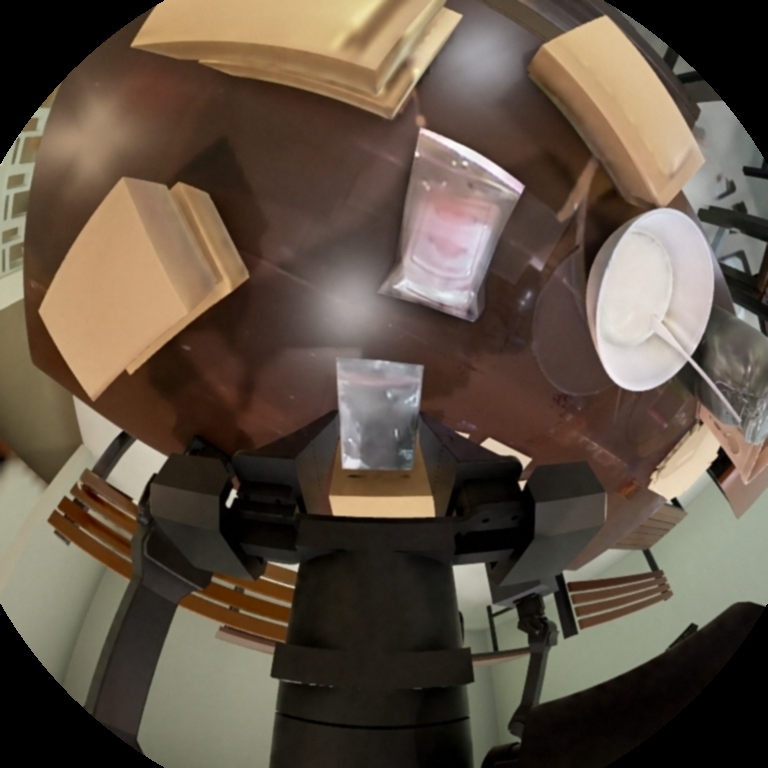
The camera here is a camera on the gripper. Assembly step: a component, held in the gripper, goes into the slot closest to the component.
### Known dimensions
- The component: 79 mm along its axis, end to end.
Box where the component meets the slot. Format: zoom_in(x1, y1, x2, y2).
zoom_in(270, 360, 480, 570)
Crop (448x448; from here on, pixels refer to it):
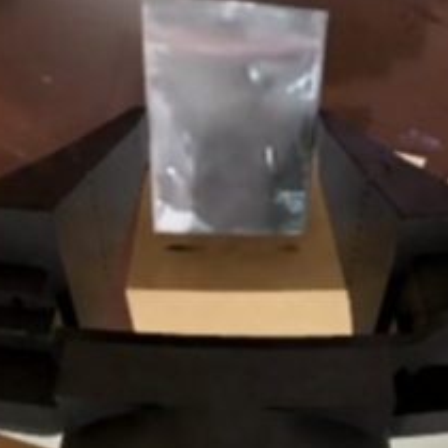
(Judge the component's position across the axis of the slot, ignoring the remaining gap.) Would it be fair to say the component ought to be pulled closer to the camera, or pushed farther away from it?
pushed
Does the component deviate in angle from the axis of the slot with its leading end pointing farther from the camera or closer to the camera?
closer
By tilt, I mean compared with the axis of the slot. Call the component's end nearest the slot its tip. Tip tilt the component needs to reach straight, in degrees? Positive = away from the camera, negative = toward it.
+8°
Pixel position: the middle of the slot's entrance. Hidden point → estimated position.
[231, 249]
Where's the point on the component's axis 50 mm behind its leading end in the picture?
[228, 94]
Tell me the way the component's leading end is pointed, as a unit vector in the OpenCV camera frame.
[-0.01, 0.92, 0.40]
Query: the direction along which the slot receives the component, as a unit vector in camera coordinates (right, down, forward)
[0.01, 0.85, 0.52]
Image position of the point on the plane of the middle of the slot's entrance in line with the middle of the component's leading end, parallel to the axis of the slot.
[230, 284]
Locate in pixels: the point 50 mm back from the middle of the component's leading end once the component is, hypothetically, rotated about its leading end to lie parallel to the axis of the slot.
[225, 108]
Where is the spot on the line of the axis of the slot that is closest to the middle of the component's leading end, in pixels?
[229, 198]
